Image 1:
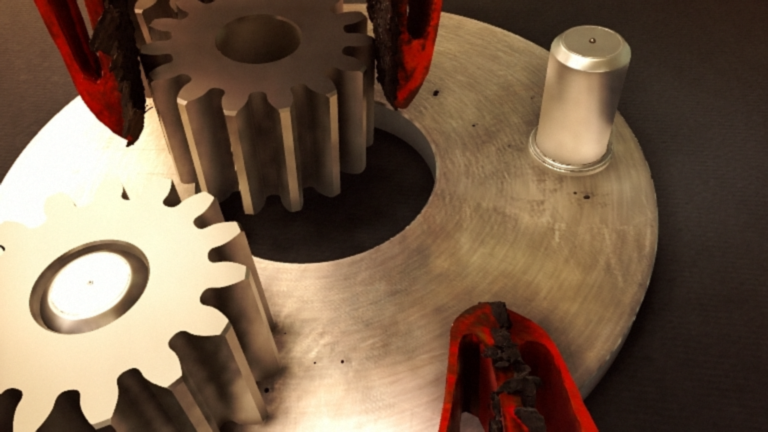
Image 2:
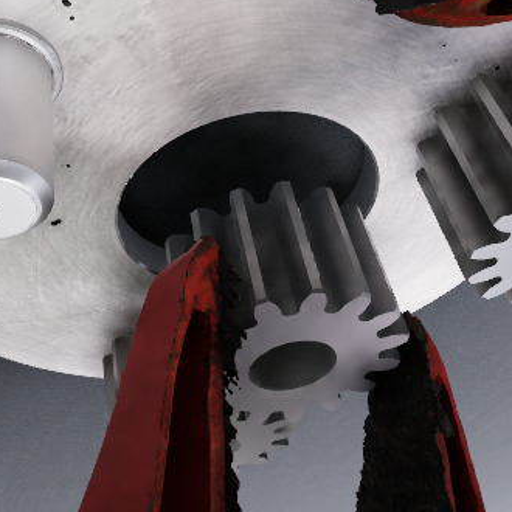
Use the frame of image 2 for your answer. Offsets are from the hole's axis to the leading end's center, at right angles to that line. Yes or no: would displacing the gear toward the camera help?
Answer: Yes

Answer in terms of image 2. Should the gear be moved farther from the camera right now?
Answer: No

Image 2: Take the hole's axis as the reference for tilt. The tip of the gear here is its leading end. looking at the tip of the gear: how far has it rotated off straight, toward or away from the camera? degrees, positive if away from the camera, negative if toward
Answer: +5°

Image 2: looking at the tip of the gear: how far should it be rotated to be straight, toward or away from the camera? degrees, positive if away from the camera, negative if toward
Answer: -5°
